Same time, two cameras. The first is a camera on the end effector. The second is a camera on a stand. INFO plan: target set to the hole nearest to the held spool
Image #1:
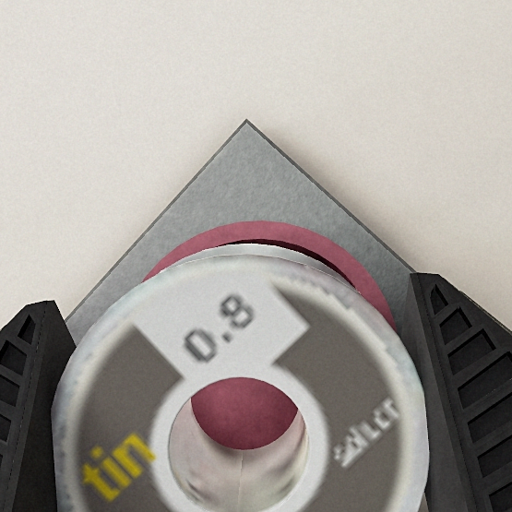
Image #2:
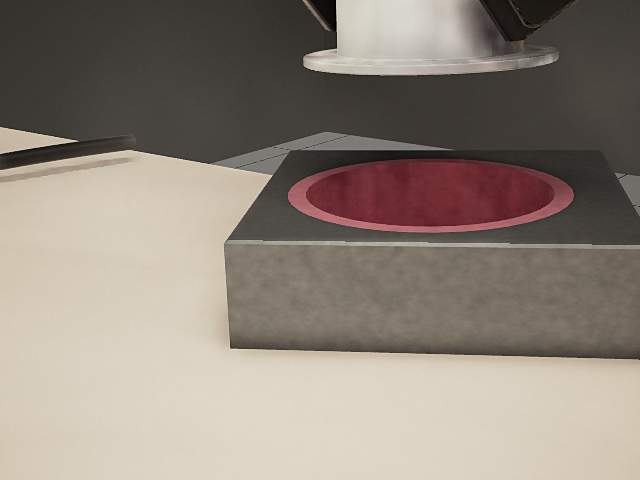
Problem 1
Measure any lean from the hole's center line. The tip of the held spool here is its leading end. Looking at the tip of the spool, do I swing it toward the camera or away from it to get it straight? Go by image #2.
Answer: Away

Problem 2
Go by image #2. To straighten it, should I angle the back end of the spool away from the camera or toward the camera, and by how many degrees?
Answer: Toward the camera, 4 degrees

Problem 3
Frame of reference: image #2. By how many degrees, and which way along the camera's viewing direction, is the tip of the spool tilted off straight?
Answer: 4° toward the camera
